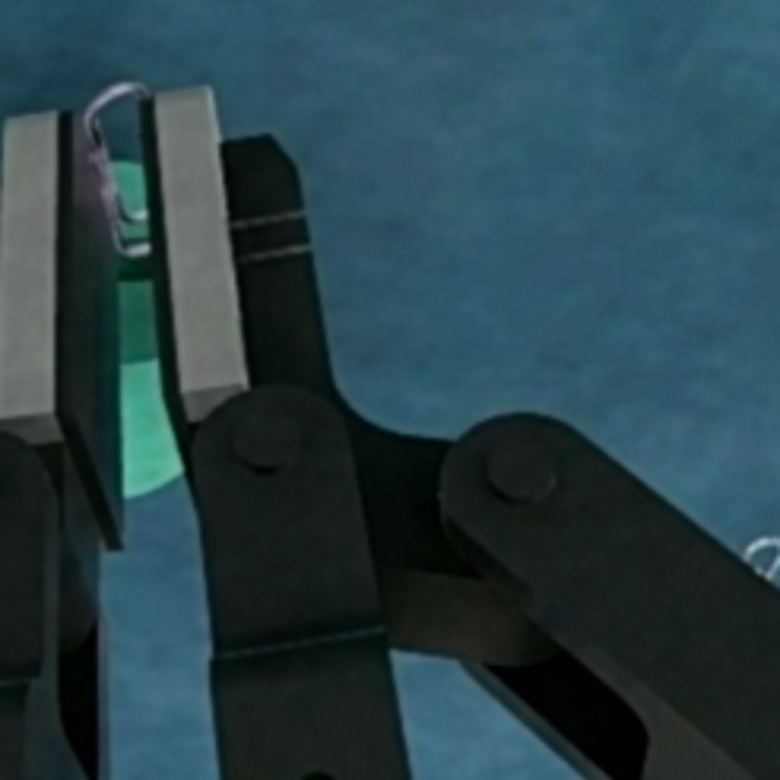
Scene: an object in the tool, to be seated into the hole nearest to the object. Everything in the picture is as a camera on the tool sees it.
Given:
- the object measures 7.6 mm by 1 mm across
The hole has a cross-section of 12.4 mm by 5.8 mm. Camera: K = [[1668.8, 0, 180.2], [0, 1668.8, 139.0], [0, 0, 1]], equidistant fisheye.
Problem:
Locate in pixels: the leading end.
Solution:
(155, 247)
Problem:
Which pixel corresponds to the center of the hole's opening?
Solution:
(116, 259)
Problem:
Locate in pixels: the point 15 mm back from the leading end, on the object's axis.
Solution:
(131, 172)
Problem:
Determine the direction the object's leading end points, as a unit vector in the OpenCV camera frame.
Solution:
[0.15, 0.55, 0.82]
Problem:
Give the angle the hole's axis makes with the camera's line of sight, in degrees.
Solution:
34
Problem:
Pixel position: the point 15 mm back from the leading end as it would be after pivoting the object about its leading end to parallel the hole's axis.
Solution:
(166, 162)
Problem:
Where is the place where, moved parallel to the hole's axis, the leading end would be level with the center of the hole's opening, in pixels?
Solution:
(151, 280)
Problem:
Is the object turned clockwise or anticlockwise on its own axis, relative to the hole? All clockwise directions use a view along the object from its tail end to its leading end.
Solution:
Anticlockwise
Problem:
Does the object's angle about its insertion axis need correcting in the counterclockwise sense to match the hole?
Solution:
No.
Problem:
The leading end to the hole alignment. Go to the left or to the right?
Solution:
Left
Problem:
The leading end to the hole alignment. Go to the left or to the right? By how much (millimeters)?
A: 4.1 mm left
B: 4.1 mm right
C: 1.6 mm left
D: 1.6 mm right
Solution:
A
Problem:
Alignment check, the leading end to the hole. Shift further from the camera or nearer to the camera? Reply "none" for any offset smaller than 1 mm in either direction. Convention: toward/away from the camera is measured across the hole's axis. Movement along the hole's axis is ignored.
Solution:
Further
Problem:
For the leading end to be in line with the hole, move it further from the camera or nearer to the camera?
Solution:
Further
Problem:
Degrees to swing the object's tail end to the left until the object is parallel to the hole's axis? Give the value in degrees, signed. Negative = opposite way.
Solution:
-13
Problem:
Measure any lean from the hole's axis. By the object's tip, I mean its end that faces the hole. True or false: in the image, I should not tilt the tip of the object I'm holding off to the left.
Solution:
False
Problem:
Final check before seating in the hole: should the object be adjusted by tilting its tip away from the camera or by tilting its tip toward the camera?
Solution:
It should be adjusted by tilting its tip 5° toward the camera.
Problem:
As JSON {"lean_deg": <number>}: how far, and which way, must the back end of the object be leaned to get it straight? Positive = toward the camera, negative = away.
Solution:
{"lean_deg": -5}
